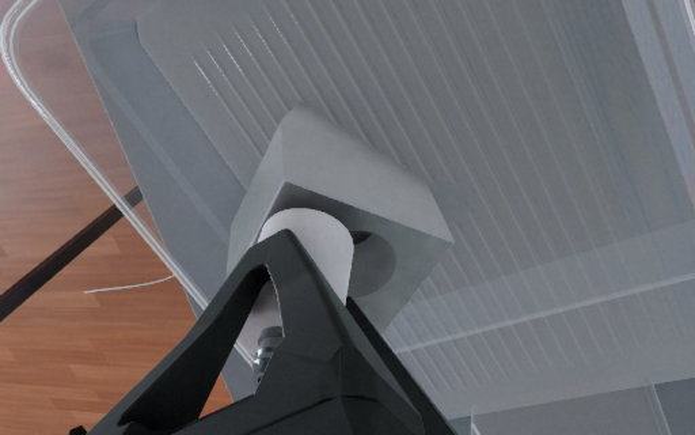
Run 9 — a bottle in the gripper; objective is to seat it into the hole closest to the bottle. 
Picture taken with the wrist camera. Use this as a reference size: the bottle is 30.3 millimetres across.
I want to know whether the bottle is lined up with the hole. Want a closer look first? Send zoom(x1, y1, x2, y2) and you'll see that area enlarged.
zoom(130, 10, 490, 370)
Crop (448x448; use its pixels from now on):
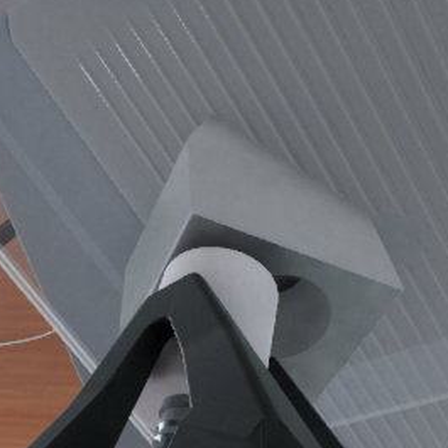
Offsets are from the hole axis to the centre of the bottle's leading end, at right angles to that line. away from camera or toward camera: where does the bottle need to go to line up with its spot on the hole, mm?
away from camera, 19.5 mm
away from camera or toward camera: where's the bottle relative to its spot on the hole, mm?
toward camera, 19.5 mm
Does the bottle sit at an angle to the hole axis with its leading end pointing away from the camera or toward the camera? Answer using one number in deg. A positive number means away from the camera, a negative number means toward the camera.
-6.2
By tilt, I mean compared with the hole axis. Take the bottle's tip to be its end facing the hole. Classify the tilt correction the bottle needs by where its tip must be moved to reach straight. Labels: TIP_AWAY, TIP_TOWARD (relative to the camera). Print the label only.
TIP_AWAY
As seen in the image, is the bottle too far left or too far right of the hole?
Too far left
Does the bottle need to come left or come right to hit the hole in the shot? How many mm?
Right, 13.5 mm
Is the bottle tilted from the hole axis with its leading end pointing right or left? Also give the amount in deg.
14.9° right
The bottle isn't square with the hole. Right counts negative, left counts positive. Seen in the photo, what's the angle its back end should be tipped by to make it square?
-14.9°
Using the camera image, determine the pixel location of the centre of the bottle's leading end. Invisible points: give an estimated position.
(221, 286)
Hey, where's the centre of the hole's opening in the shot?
(276, 319)
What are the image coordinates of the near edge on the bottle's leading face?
(211, 243)
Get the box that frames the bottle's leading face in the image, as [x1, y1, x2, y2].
[165, 243, 278, 323]
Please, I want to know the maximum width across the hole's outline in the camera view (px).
113
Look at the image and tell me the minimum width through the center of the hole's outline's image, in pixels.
83
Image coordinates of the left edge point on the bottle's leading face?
(166, 284)
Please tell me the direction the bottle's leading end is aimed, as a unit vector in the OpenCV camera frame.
[0.12, -0.69, 0.72]
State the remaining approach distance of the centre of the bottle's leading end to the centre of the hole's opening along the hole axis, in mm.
5.2 mm
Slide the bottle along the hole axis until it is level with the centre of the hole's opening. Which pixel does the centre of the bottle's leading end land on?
(220, 274)
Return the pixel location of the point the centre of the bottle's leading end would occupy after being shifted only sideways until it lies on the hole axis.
(278, 331)
